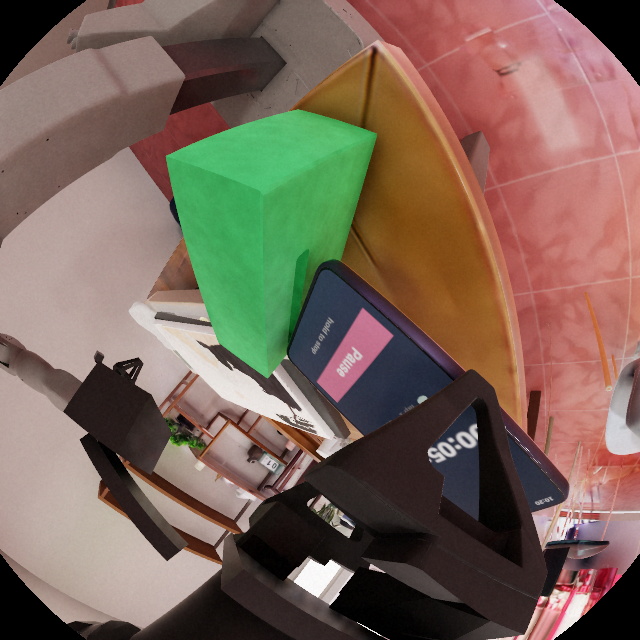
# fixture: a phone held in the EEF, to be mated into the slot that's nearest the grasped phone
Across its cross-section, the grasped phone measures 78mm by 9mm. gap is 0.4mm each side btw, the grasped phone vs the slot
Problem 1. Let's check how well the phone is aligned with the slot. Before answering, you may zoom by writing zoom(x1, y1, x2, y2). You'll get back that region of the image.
zoom(190, 220, 530, 560)
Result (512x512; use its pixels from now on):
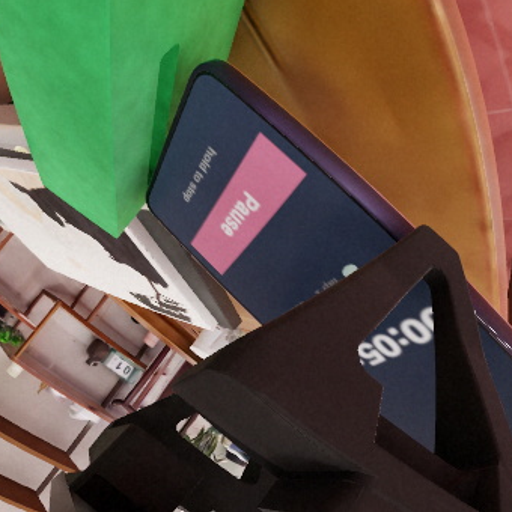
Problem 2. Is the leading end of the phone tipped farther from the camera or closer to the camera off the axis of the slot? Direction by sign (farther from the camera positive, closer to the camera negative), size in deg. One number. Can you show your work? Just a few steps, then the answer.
If it were straight, the phone would be seen about 76° from end-on
It's seen about 69° from end-on
Its tail end leans 76 - 69 = 7° closer to the camera, so its leading end points farther from the camera
Final answer: 7
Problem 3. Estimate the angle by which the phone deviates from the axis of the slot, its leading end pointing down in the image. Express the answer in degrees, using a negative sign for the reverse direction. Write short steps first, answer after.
Leading end at [170, 137]
50 mm back along its center line: [274, 238]
If it were straight, that would be at [293, 213]
The difference has a component of 30.2 px down in the image
At about 3.01 px/mm, that's 30.2 / 3.01 = 10.0 mm
Its tail end leans asin(10.0 / 50) = 12° that way, so its leading end points up in the image
Final answer: -12
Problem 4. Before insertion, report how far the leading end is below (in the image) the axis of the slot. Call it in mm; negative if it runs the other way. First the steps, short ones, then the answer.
Leading end at [170, 137], slot at [159, 130]
Gap along the axis ≈ 4.2 mm
Pushed straight in, it lands at [161, 131]
Its miss has a component of 0.9 px down in the image
Scale that way ≈ 2.84 px/mm
Offset = 0.9 / 2.84 = 0.3 mm
Final answer: 0.3
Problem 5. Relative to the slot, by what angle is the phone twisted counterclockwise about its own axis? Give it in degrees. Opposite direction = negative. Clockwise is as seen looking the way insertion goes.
-13
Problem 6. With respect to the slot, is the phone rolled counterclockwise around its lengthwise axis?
No
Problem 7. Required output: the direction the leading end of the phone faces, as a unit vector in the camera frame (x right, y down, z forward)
[-0.69, -0.66, 0.30]
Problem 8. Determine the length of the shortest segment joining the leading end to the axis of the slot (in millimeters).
2.6 mm
